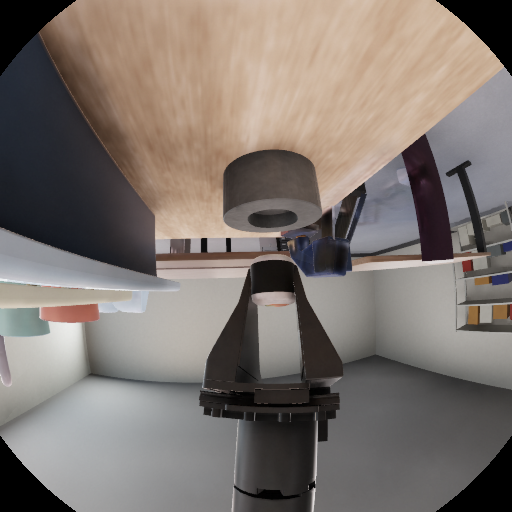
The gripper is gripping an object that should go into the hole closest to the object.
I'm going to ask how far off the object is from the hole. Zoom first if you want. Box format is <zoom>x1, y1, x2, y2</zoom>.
<zoom>220, 190, 360, 330</zoom>
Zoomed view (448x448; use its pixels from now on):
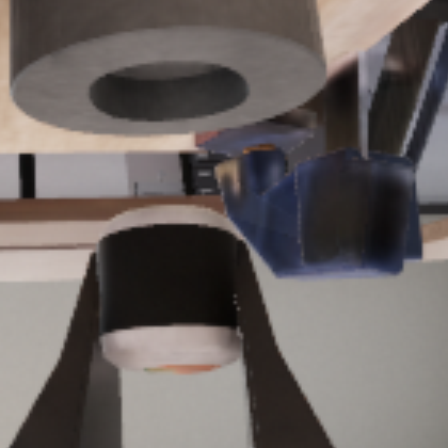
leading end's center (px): (169, 221)
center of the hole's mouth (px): (169, 94)
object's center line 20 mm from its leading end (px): (172, 305)
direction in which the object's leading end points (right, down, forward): [-0.02, -0.94, 0.33]
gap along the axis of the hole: 26.9 mm
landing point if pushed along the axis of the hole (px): (162, 110)
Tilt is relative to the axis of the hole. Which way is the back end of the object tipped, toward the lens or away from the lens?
Toward the lens
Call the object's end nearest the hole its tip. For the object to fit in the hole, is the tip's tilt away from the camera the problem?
Yes
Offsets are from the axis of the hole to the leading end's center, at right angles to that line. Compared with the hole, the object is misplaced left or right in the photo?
Left
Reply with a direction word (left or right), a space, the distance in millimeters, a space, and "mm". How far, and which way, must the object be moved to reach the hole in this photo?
right 2.0 mm
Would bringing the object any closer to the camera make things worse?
No
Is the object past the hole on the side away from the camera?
Yes
